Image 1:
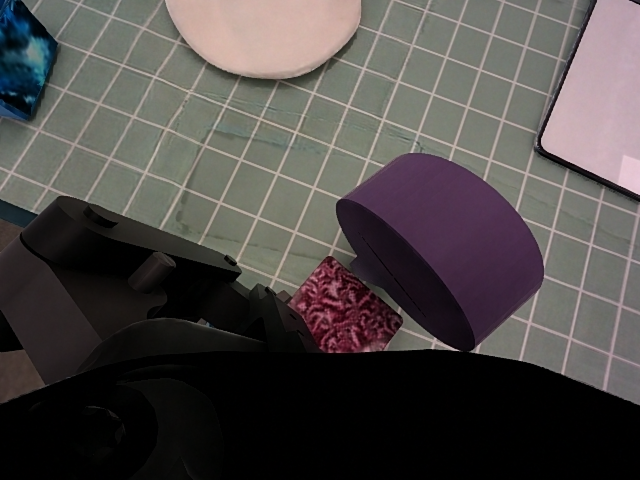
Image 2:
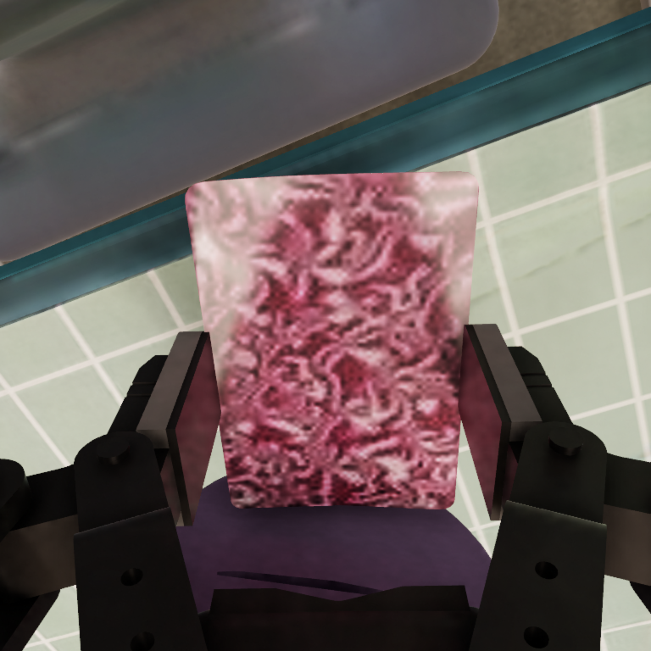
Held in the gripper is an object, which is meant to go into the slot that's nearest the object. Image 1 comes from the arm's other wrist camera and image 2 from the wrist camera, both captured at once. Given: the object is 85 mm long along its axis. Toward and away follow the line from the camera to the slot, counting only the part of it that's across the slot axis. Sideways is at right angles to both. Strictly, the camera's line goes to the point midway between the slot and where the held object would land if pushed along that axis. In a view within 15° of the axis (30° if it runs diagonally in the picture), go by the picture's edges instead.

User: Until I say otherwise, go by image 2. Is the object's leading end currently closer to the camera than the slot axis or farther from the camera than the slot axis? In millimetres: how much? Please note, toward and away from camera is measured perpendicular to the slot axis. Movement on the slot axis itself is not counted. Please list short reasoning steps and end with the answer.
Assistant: Image 2: leading end at [342, 507], slot at [333, 585]
Image 1: leading end at [366, 286], slot at [390, 273]
Let g be the gap along the axis, d the offset away from image 2's camera, and s the offset to the right in image 2
s ≈ -2.6 mm
In image 2 it looks 18.3 mm out along the axis: 0.64 g + 0.77 d + 0.01 s = 18.3
In image 1 it looks 14.6 mm out along the axis: 0.97 g + 0.22 d - 0.09 s = 14.6
Solving: g = 11.6 mm, d = 14.2 mm
So: 14.2 mm farther

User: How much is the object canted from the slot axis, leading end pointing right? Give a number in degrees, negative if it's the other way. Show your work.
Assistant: Leading end at [342, 507]
50 mm back along its center line: [336, 336]
If it were straight, that would be at [382, 340]
The difference has a component of 45.6 px left
At about 4.64 px/mm, that's 45.6 / 4.64 = 9.8 mm
Its rear end leans asin(9.8 / 50) = 11° that way, so its leading end points right
So: 11
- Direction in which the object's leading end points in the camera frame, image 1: [0.65, -0.75, 0.12]
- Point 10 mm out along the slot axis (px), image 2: [340, 557]
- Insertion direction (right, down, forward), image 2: [-0.16, 0.86, 0.49]
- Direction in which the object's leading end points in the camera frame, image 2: [0.04, 0.87, 0.49]
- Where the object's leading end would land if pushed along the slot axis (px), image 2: [334, 539]
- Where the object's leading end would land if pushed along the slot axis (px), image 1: [382, 273]
